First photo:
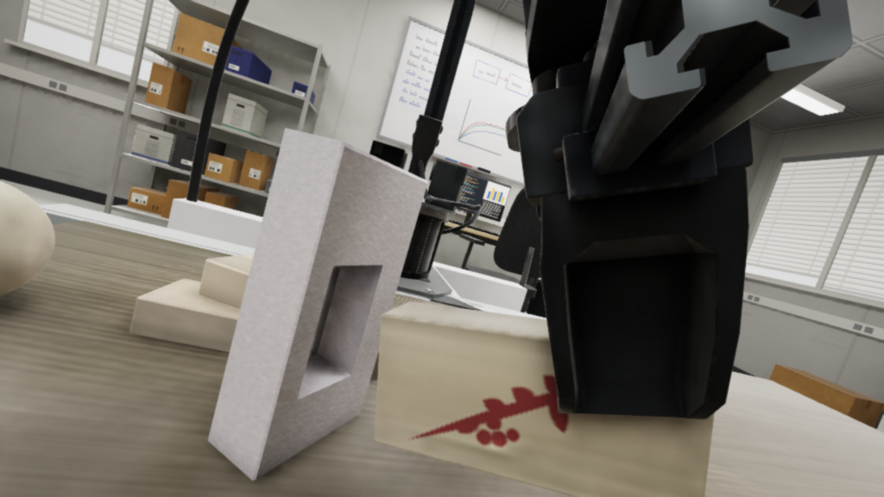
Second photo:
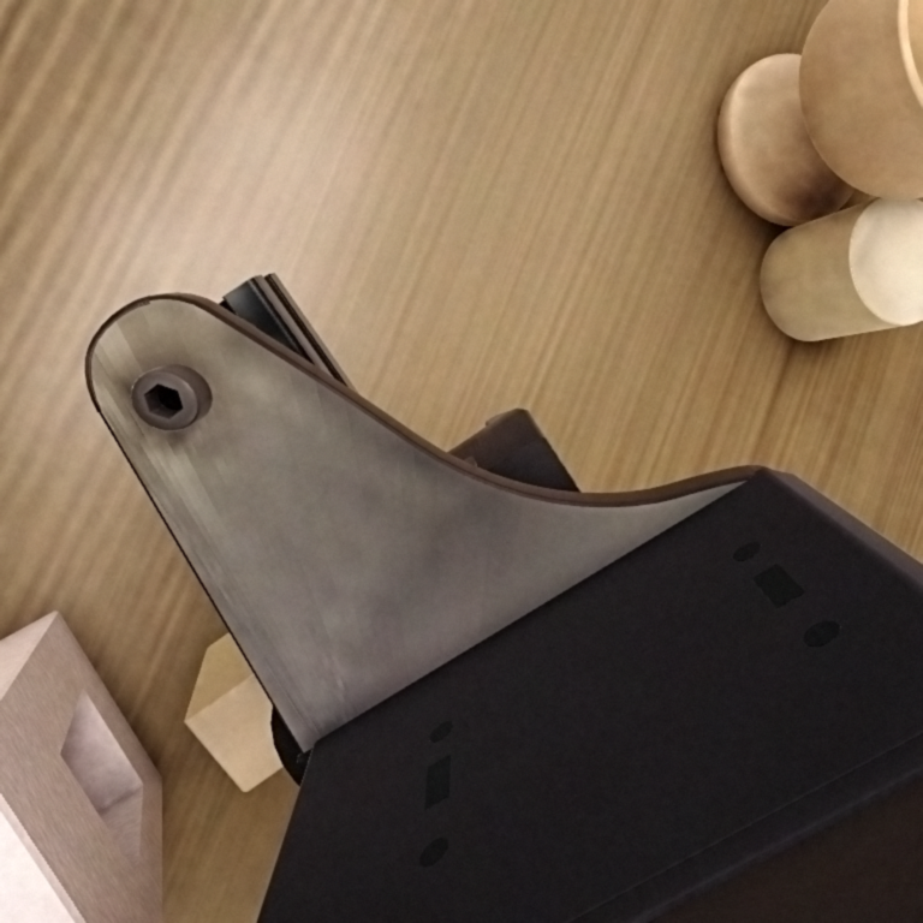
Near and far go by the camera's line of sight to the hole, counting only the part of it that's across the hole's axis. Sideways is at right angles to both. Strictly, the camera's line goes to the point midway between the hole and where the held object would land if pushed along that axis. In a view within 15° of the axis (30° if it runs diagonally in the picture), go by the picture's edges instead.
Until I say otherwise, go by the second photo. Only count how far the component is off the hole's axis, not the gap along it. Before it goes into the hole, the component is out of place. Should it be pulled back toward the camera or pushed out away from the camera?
Pulled back

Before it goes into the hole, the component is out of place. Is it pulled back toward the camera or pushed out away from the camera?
Pushed out

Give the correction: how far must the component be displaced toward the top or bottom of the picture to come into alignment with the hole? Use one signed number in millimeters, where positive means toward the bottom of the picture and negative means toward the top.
-2 mm

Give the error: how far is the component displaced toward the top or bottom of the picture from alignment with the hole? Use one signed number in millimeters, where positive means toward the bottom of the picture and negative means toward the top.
+2 mm

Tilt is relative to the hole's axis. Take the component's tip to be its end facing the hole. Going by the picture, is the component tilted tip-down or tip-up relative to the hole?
tip-down

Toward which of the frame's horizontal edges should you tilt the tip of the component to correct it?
Toward the top edge

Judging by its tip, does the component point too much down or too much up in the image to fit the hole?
down

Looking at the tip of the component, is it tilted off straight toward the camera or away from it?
Away

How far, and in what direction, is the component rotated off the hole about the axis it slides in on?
2.9 degrees counterclockwise

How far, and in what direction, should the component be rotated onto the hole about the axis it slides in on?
2.9 degrees clockwise

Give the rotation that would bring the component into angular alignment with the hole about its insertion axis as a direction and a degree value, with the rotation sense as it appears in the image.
clockwise 2.9 deg
